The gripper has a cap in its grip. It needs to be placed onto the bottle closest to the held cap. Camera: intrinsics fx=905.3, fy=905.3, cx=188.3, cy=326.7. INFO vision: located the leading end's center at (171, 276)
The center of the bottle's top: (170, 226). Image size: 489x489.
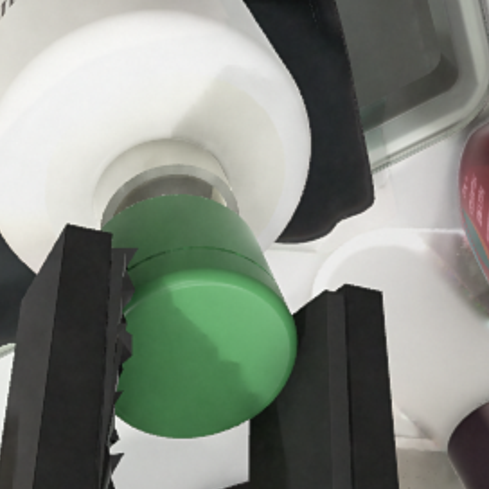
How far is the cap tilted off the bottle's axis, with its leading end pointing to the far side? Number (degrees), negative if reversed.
5

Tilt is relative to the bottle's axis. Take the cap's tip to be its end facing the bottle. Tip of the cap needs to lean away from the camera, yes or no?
No

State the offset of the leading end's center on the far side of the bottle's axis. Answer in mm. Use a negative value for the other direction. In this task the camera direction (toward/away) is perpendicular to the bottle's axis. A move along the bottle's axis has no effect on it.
0.2

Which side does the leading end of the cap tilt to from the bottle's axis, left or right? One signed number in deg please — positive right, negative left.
1
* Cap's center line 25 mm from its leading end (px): (197, 362)
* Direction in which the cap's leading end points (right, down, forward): [-0.17, -0.57, 0.80]
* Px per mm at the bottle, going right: 5.4
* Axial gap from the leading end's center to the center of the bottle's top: 14.2 mm
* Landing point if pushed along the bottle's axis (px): (157, 231)
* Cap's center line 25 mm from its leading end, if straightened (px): (202, 372)
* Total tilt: 5°
